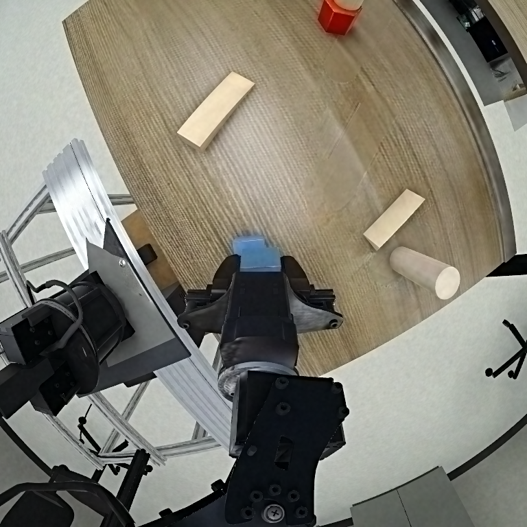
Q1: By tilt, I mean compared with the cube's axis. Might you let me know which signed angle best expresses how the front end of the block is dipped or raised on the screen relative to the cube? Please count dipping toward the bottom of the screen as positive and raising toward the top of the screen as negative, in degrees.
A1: -17.0°
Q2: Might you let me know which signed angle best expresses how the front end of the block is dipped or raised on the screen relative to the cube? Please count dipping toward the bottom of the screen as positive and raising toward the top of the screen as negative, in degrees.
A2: -17.0°
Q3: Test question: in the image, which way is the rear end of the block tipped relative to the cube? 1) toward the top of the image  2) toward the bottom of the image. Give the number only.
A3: 2
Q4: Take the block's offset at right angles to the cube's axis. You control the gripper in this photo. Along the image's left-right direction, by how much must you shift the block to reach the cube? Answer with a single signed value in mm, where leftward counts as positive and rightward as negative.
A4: +11 mm
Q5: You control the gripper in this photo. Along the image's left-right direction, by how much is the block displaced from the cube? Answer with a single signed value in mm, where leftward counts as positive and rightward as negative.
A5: -11 mm
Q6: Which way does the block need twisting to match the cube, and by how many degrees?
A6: Counterclockwise, 2.8°
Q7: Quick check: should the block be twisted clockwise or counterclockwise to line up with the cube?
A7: counterclockwise
